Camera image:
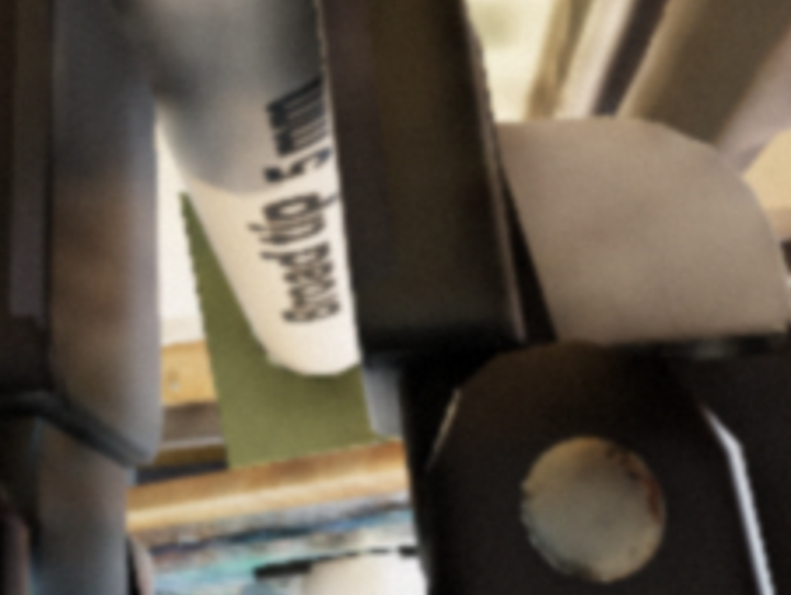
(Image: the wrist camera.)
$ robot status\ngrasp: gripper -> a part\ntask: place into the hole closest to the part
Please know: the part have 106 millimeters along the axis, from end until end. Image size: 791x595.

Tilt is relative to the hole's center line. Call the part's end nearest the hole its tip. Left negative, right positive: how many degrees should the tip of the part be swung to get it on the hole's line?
-4°
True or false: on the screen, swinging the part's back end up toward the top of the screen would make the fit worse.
True
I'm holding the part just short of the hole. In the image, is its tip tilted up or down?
Down
